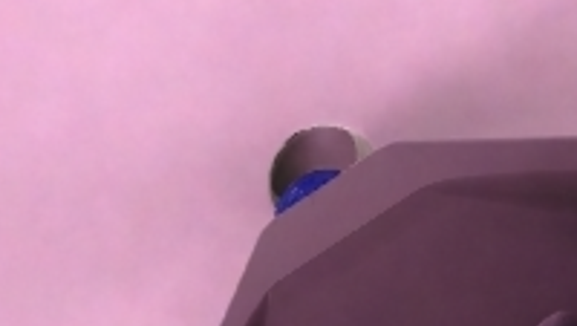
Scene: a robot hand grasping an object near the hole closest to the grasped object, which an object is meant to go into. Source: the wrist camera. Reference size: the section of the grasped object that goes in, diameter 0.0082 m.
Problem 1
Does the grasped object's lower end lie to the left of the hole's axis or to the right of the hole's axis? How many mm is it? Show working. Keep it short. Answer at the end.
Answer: Leading end at (324, 217), hole at (325, 180)
Gap along the axis ≈ 7.3 mm
Pushed straight in, it lands at (313, 201)
Its miss has a component of 11.9 px to the left
Scale that way ≈ 12.03 px/mm
Offset = 11.9 / 12.03 = 1.0 mm
So: left, 1.0 mm
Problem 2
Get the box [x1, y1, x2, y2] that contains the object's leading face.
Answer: [271, 167, 375, 268]
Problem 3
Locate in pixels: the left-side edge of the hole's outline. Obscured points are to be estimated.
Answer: (270, 182)
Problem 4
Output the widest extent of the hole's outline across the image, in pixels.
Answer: 111 px
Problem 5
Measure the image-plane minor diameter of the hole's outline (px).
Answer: 107 px
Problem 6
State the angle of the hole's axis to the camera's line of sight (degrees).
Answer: 11°
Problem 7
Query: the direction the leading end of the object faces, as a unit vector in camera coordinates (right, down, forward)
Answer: [-0.24, -0.14, 0.96]
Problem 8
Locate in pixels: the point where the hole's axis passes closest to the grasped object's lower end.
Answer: (336, 195)
